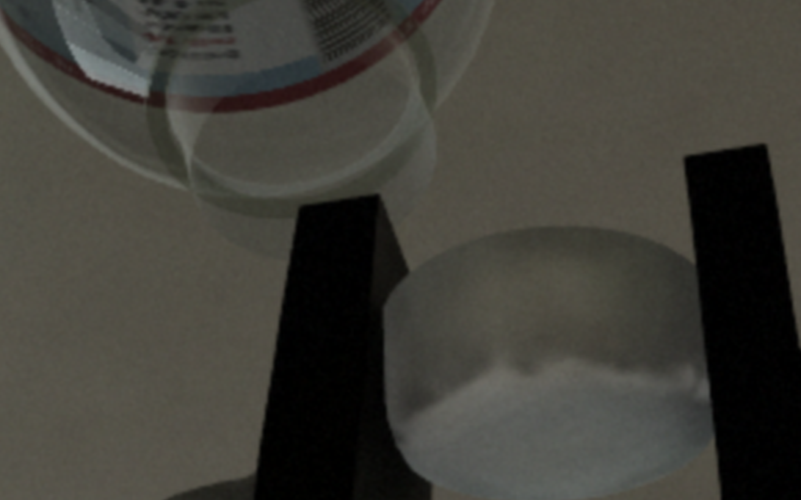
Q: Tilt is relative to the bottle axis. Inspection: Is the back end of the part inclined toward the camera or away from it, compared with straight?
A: The back end is inclined 13.1° away from the camera.
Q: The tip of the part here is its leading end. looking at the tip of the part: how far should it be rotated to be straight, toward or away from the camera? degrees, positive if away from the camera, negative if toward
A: +13.1°
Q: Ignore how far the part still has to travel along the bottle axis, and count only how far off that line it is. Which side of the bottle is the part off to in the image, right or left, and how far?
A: Right, 14.1 mm
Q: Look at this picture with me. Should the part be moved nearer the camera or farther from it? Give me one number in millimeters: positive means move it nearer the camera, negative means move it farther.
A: +7.6 mm
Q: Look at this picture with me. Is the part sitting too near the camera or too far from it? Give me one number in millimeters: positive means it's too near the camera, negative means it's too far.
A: -7.6 mm
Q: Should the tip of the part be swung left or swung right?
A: It should be swung left.
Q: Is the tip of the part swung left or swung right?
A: It's swung right.
